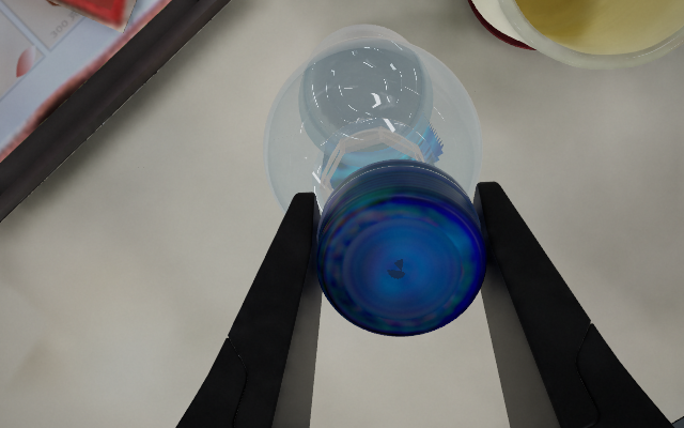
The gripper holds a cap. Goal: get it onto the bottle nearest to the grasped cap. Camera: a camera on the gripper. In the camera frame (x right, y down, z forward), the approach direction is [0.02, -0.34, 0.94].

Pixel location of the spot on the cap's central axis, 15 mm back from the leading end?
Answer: (401, 269)

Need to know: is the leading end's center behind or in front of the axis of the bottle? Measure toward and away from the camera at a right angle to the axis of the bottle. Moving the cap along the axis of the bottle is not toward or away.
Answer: Behind

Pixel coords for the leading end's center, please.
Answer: (397, 231)

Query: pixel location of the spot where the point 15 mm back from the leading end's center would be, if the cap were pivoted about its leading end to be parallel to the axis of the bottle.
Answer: (403, 261)

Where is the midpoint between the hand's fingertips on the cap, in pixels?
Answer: (385, 200)

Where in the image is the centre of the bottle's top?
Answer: (376, 192)

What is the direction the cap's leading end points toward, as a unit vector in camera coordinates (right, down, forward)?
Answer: [0.04, -0.44, 0.90]

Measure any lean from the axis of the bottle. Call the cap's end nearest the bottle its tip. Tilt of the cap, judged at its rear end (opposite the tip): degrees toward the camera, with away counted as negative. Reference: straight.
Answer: -6°

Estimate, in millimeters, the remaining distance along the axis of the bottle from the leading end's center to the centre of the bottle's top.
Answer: 20.6 mm

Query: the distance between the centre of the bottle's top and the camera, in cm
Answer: 14.0 cm

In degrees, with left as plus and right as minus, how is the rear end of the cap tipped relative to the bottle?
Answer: +2°

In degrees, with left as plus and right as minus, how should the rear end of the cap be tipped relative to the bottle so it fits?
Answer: -2°

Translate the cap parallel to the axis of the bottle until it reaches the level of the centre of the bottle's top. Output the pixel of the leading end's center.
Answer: (391, 199)
